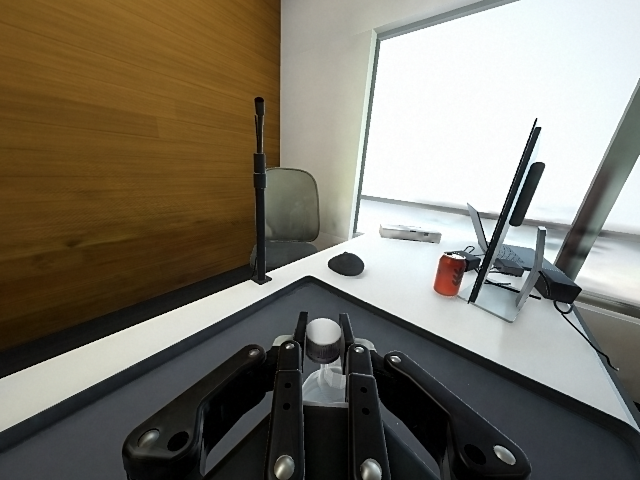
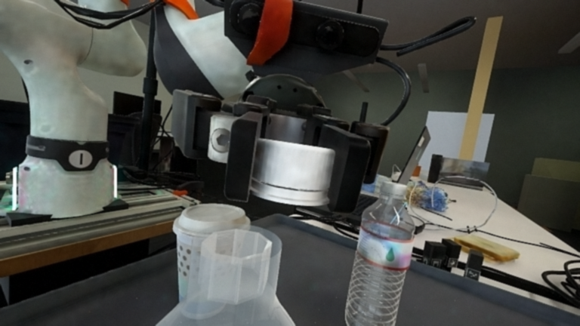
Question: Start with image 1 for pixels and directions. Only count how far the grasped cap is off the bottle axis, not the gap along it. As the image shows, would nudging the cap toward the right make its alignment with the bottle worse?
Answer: No
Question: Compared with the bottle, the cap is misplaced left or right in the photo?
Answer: Left
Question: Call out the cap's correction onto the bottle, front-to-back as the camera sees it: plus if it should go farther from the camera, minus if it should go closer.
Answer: +4 mm
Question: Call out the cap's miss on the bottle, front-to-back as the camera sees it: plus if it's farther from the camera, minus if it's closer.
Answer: -4 mm
